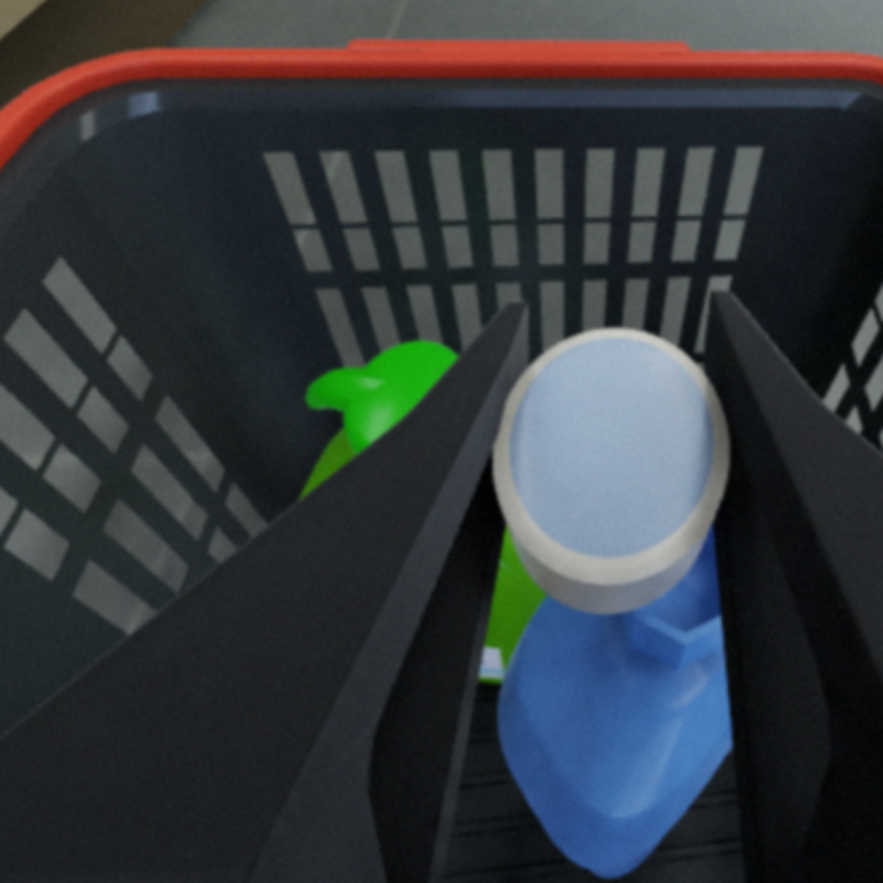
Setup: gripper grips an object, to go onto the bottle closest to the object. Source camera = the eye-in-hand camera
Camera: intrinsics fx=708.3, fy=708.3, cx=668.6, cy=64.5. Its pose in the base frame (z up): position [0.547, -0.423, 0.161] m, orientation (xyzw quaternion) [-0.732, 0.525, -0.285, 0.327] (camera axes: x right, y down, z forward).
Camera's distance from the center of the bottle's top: 15.5 cm
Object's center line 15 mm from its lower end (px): (612, 454)
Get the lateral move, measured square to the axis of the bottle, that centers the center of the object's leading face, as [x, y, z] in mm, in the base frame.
[5.8, -12.6, 0.0]
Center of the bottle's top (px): (684, 558)
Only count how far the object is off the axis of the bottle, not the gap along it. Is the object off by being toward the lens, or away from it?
Toward the lens, 4.1 mm.
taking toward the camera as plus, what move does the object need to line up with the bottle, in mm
-4.1 mm
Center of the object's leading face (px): (611, 488)
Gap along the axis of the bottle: 35.1 mm
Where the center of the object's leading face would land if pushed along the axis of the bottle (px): (606, 569)
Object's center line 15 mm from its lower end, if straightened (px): (613, 442)
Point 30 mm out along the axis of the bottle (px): (701, 491)
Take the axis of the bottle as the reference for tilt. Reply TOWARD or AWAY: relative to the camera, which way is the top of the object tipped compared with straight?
TOWARD
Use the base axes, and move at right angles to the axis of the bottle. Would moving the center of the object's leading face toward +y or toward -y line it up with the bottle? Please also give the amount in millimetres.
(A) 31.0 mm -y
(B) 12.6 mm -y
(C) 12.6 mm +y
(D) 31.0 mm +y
B
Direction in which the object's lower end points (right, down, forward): [-0.07, 0.72, 0.69]
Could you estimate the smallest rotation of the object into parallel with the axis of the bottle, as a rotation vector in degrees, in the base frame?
[-1, 5, 0]
